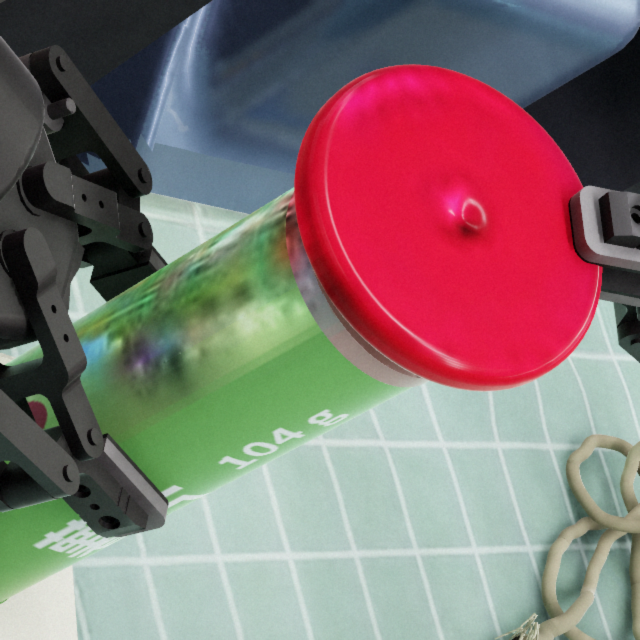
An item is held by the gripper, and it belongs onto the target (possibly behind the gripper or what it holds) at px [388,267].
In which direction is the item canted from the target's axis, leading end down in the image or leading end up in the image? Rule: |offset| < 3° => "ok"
down

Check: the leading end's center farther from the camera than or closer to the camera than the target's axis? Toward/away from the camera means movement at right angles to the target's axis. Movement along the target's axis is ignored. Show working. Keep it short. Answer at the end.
Leading end at (441, 233), target at (388, 267)
Gap along the axis ≈ 14.5 mm
Pushed straight on, it lands at (404, 254)
Its miss has a component of 20.1 px farther from the camera
Scale that way ≈ 1.95 px/mm
Offset = 20.1 / 1.95 = 10.3 mm
So: farther

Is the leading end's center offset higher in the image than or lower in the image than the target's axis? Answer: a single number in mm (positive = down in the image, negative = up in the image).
-1.0

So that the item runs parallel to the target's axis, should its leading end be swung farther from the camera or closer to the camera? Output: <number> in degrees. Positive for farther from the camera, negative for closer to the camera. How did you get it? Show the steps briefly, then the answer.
If it were straight, the item would be seen about 58° from end-on
It's seen about 43° from end-on
Its rear end leans 58 - 43 = 15° closer to the camera, so its leading end points farther from the camera
So: -15
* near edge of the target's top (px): (327, 302)
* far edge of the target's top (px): (444, 235)
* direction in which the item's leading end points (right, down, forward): [-0.49, 0.39, 0.78]
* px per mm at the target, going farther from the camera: 2.0
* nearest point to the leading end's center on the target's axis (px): (425, 246)
